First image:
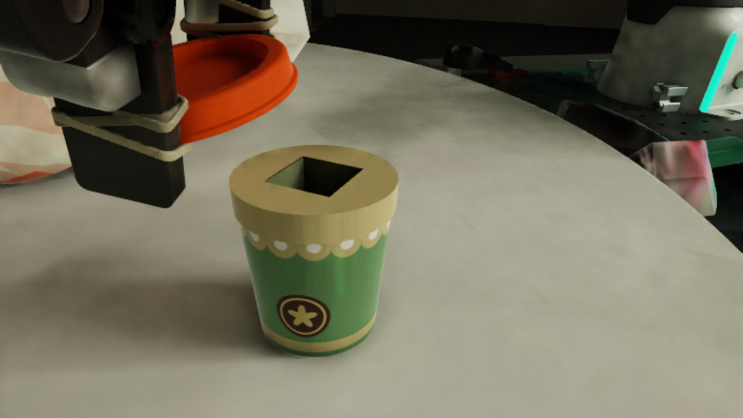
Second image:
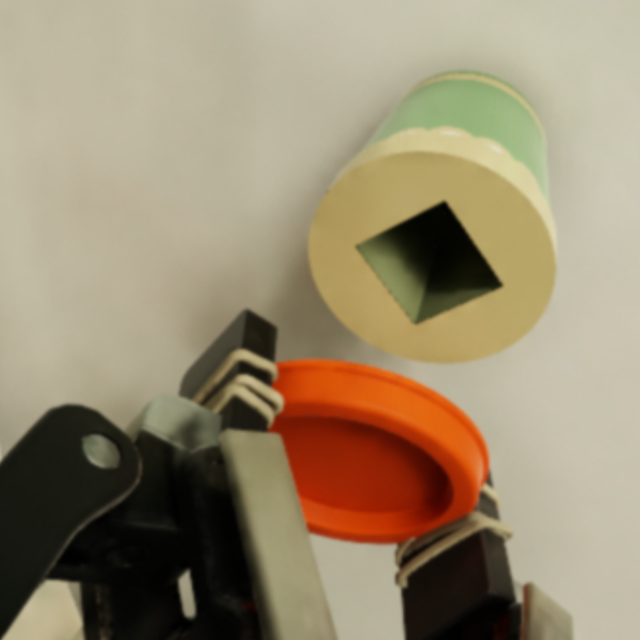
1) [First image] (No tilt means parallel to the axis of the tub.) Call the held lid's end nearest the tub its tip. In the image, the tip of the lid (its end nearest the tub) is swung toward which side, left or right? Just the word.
right
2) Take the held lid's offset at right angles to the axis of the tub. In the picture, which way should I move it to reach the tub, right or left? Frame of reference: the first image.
right
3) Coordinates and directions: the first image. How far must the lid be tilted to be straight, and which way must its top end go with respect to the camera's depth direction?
6 degrees, top end away from the camera
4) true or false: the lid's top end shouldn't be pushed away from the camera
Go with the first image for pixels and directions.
false
